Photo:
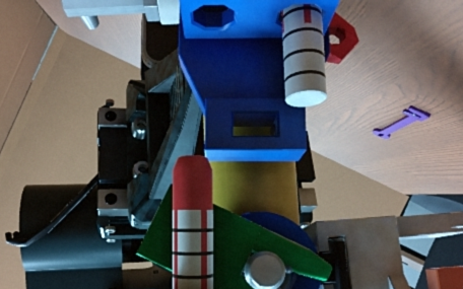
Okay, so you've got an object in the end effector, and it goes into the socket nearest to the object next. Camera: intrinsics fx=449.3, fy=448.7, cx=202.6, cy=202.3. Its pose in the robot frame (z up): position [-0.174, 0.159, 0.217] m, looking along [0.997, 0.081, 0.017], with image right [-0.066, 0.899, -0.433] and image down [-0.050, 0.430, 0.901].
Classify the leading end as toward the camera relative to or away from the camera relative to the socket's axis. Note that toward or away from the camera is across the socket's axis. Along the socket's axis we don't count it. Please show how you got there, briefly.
Leading end at x=192, y=157, socket at x=213, y=17
Gap along the axis ≈ 33.0 mm
Pushed straight in, it lands at x=192, y=21
Its miss has a component of 3.3 px away from the camera
Scale that way ≈ 2.35 px/mm
Offset = 3.3 / 2.35 = 1.4 mm
=> Away

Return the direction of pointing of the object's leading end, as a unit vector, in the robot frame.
[0.09, -0.43, -0.90]

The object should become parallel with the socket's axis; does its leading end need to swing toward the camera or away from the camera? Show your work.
If it were straight, the object would be seen about 76° from end-on
It's seen about 82° from end-on
Its rear end leans 82 - 76 = 6° away from the camera, so its leading end points toward the camera
=> Away

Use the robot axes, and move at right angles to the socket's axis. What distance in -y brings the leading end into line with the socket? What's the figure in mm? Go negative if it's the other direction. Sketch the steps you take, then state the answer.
Move right ≈ 5.0 mm, along [-0.07, 0.90, -0.44]
Move away from the camera ≈ -1.4 mm, along [0.98, 0.15, 0.15]
y: 5.0 × 0.9 + -1.4 × 0.15 = 4.3 mm
=> -4.3

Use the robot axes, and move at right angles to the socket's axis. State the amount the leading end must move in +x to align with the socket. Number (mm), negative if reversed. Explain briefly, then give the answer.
Move right ≈ 5.0 mm, along [-0.07, 0.90, -0.44]
Move away from the camera ≈ -1.4 mm, along [0.98, 0.15, 0.15]
x: 5.0 × -0.07 + -1.4 × 0.98 = -1.7 mm
=> -1.7

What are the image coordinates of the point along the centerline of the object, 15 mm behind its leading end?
x=192, y=223

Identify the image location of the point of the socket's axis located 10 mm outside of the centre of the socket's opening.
x=214, y=58

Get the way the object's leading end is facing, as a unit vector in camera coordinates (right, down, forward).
[0.00, -1.00, 0.04]

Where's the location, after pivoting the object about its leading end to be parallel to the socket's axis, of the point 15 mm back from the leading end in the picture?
x=192, y=223
